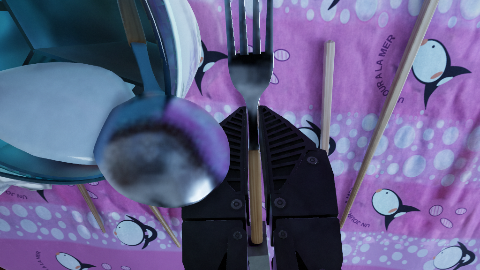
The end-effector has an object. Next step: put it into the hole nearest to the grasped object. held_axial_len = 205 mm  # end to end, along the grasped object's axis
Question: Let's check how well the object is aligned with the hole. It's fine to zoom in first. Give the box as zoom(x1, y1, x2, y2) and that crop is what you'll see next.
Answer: zoom(200, 170, 300, 270)
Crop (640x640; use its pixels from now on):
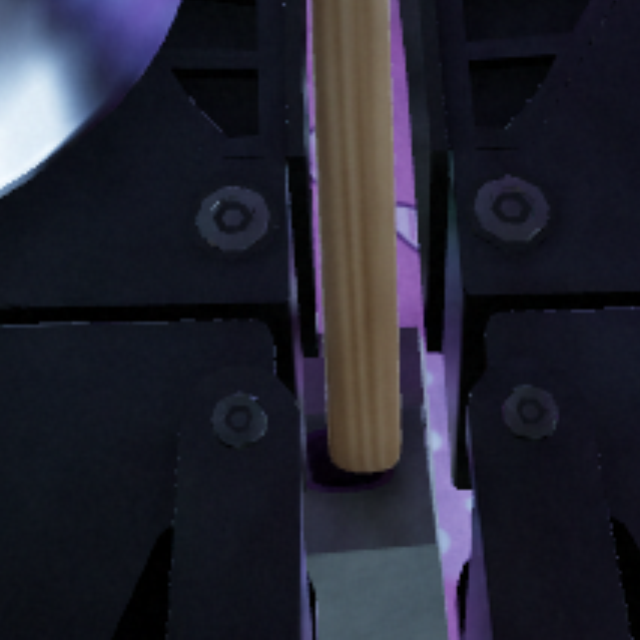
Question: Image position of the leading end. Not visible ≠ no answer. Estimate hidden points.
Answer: (364, 457)
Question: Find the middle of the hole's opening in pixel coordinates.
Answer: (345, 458)
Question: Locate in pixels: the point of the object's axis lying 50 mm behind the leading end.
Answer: (357, 223)
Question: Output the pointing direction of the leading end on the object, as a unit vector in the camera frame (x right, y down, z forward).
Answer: [0.06, 0.84, 0.54]
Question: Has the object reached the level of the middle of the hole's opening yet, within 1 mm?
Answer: yes
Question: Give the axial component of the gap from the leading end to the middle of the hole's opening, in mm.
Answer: 1 mm
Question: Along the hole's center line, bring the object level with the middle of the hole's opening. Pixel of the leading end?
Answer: (365, 459)
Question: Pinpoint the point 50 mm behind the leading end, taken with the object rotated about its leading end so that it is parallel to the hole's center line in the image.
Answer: (332, 255)
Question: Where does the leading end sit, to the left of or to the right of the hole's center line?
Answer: right
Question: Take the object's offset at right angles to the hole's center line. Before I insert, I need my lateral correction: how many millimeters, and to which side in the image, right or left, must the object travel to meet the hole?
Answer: 3 mm, left
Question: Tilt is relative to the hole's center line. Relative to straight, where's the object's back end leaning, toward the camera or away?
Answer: It's leaning away from the camera.
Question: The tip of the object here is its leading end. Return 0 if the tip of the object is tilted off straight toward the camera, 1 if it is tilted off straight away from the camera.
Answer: 0
